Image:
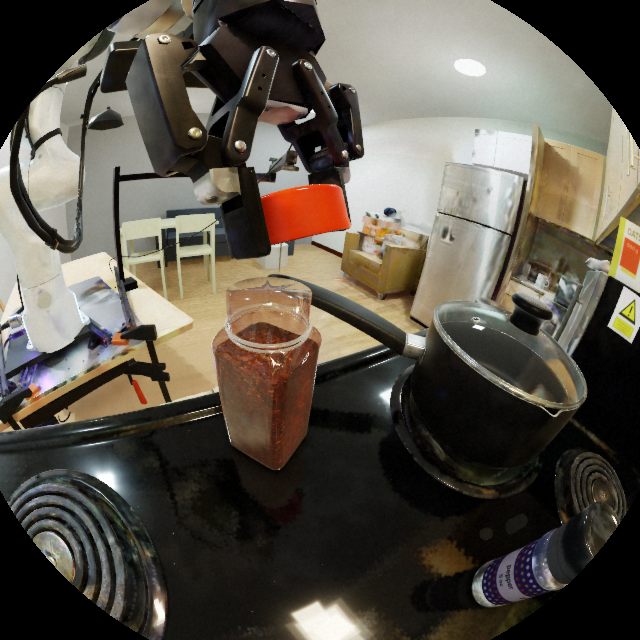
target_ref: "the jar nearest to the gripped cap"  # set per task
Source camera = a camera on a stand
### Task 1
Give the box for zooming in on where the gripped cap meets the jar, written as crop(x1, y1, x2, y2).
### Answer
crop(160, 150, 430, 420)
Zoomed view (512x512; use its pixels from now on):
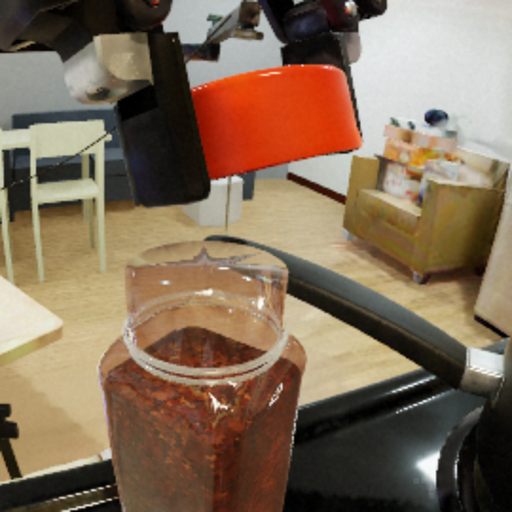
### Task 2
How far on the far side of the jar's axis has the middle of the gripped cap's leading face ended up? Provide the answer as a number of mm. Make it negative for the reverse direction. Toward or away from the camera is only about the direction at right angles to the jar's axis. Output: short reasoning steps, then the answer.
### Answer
Lower end at (261, 169), jar at (207, 266)
Gap along the axis ≈ 32.4 mm
Pushed straight on, it lands at (250, 278)
Its miss has a component of 9.2 px toward the camera
Scale that way ≈ 1.31 px/mm
Offset = 9.2 / 1.31 = 7.0 mm
Answer: -7.0
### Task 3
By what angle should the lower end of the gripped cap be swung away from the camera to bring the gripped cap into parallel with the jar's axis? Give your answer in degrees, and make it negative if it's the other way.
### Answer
12
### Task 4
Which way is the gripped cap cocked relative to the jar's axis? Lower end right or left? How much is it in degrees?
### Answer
right, 18°
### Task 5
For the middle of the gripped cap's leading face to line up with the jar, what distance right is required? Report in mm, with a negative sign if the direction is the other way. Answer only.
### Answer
-13.3
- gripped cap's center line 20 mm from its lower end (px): (244, 98)
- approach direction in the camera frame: [-0.12, 0.87, 0.47]
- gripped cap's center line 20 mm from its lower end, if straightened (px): (269, 96)
